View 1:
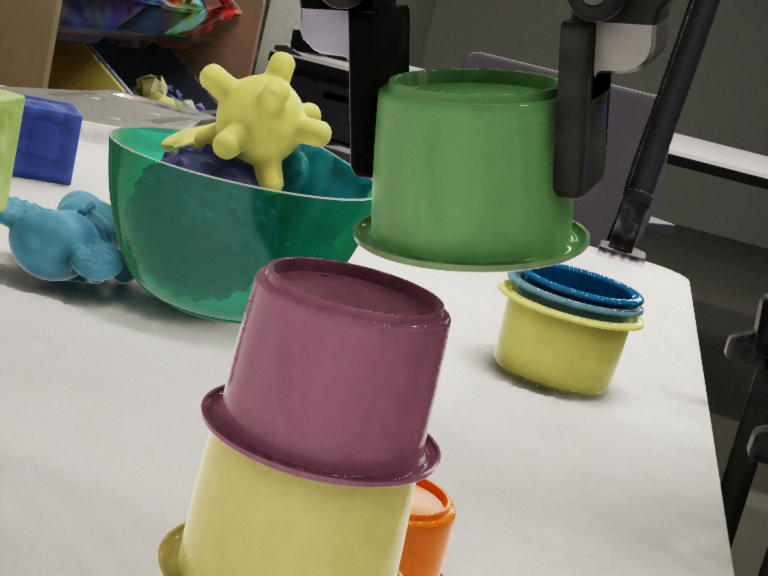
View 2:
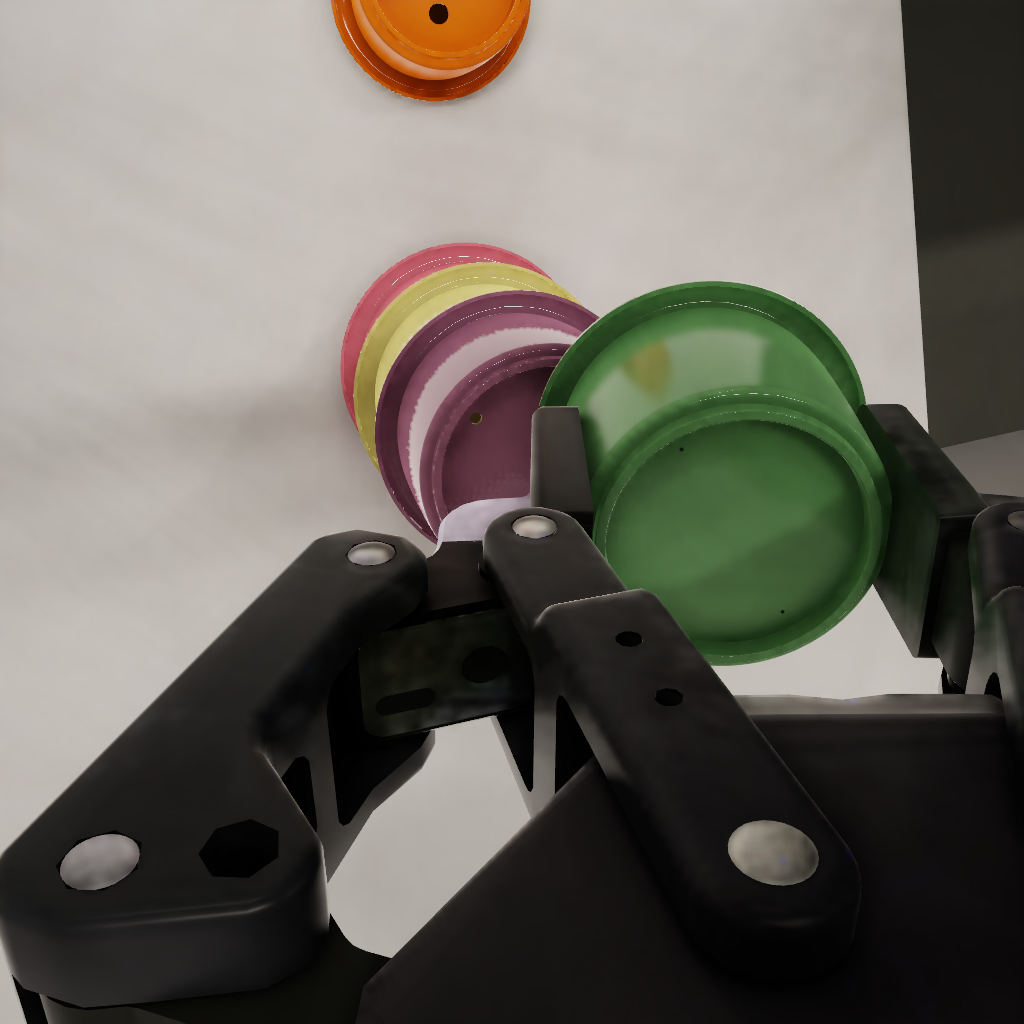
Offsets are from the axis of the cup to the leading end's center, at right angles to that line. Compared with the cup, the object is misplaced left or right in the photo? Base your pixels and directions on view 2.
Right

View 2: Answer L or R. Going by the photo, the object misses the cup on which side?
R

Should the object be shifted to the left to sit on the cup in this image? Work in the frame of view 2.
Yes

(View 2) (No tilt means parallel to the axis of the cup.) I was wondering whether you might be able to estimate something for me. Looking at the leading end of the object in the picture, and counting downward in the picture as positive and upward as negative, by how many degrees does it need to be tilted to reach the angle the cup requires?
+9°

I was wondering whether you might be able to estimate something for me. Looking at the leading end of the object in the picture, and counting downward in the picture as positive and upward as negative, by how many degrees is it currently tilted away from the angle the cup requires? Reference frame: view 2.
-9°

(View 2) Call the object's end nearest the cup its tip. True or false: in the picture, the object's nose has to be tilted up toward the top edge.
False

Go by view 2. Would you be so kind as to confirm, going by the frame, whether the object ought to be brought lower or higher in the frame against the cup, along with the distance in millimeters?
Lower, 9.6 mm

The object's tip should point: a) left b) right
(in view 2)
a

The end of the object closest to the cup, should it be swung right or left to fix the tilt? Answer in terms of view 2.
It should be swung left.

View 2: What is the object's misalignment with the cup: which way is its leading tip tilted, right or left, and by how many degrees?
Right, 10 degrees
